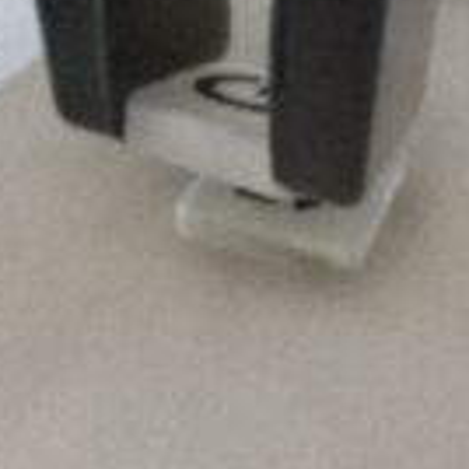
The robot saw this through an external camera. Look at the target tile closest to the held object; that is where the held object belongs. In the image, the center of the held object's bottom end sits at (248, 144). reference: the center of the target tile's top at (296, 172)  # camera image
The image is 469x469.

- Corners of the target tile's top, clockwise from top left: (251, 105), (410, 142), (352, 256), (167, 207)
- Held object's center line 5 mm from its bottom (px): (253, 95)
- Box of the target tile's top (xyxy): [167, 105, 410, 256]
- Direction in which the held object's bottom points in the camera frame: [-0.17, 0.90, 0.41]
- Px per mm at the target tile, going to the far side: 5.9
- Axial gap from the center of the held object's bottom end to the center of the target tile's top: 5.9 mm
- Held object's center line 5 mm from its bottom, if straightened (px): (244, 101)
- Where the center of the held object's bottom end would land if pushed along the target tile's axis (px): (251, 191)
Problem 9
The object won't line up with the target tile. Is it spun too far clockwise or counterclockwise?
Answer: It's spun 8.4° too far clockwise.
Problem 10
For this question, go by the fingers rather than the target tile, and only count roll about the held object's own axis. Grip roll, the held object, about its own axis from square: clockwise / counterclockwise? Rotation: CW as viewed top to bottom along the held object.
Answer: Clockwise
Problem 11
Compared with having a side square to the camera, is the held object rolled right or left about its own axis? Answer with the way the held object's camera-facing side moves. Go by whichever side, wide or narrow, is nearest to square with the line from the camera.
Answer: Left
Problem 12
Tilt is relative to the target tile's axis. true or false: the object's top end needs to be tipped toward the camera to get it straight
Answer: true
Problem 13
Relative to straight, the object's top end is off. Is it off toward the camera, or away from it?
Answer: away
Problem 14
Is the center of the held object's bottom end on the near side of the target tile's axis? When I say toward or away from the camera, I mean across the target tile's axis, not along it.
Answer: Yes
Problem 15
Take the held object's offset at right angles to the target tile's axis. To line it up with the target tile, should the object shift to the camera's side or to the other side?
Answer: the other side
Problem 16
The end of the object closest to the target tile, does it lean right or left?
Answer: It leans left.
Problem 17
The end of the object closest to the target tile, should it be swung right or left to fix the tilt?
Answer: It should be swung right.
